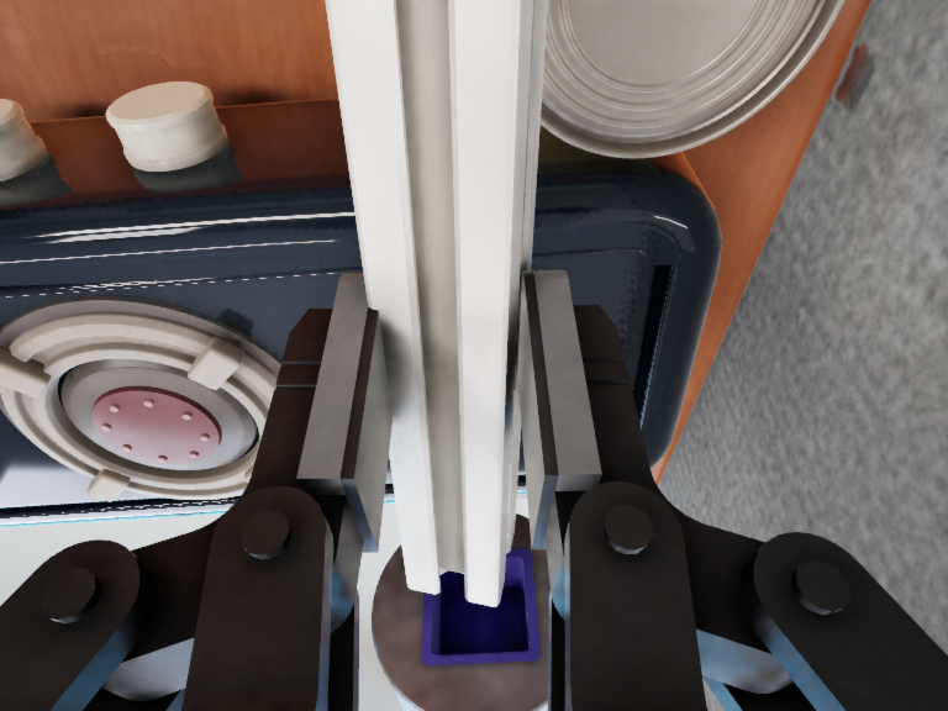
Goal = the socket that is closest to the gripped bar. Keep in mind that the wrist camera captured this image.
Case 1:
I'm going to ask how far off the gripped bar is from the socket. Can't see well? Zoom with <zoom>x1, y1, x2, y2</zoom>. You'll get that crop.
<zoom>210, 251, 670, 711</zoom>
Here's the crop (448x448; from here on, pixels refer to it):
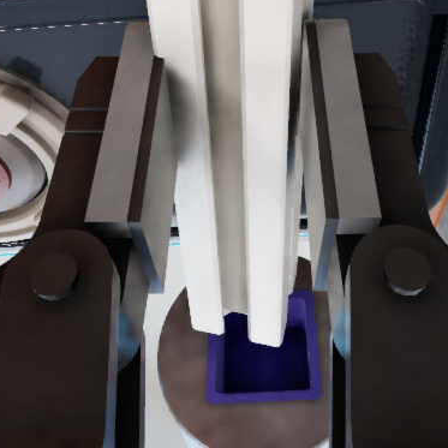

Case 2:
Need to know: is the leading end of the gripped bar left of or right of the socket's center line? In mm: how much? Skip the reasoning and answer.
2.1 mm left

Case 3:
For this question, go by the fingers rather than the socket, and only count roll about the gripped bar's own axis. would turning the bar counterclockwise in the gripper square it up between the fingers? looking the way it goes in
yes

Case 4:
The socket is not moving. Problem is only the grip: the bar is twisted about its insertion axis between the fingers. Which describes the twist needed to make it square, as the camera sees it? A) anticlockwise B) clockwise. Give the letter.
A

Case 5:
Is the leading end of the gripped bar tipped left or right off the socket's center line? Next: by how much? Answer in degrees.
4° left

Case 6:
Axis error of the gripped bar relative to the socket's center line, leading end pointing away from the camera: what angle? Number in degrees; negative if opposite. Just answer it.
-5

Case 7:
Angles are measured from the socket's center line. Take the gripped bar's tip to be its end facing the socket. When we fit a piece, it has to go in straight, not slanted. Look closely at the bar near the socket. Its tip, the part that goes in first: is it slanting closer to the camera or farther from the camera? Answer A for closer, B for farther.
A

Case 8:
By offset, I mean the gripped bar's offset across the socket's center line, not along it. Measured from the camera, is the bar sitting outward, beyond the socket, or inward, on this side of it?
Outward

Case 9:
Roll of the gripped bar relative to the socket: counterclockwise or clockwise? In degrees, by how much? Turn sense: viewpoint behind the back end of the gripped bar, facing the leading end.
14° clockwise

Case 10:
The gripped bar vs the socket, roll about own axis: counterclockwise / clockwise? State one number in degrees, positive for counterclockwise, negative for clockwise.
-14

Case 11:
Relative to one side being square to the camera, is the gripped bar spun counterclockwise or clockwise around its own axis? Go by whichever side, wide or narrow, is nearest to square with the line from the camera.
Clockwise
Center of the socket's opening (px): (262, 343)
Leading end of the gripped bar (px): (246, 297)
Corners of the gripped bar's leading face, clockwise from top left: (215, 253), (297, 268), (281, 348), (190, 328)
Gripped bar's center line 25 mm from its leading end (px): (244, 231)
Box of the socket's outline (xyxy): [215, 297, 312, 394]
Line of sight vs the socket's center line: 23°
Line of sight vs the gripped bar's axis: 32°
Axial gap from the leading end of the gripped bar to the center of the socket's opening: 10.2 mm
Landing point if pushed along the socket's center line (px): (249, 316)
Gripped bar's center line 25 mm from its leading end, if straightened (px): (236, 241)
